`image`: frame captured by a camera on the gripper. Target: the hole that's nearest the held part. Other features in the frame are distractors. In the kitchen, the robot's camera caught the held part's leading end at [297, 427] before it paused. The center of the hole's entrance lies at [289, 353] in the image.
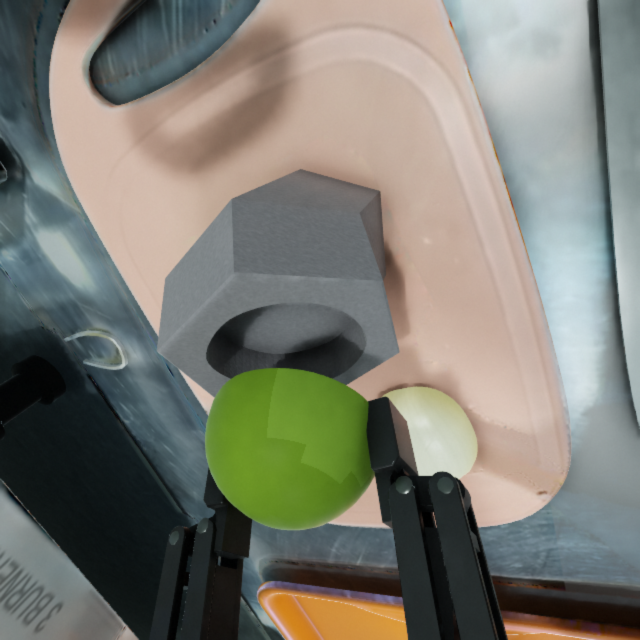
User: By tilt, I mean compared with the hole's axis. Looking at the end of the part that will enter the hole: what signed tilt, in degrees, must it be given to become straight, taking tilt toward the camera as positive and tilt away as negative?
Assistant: 14.1°
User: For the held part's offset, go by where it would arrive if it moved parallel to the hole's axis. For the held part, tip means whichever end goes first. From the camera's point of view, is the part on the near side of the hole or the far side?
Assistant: The far side.
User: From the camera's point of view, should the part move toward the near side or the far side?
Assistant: Toward the near side.
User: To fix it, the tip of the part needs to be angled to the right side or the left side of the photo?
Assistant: It needs to be angled to the left side.
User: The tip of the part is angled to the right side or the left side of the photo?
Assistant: It is angled to the right side.
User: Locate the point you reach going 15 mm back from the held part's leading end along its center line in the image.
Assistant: [289, 470]
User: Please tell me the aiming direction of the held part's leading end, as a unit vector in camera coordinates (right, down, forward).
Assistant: [0.12, -0.62, 0.77]
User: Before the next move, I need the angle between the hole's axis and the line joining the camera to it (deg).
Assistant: 57.0
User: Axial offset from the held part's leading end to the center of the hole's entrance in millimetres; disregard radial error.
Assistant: 27.0 mm
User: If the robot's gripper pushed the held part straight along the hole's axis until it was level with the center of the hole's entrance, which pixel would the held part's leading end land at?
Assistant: [288, 356]
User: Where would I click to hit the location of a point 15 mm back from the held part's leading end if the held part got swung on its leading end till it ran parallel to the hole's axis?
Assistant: [303, 475]
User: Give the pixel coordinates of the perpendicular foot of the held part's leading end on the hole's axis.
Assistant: [298, 424]
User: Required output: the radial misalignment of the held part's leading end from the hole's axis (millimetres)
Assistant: 2.2
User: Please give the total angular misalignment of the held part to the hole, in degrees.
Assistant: 20.9
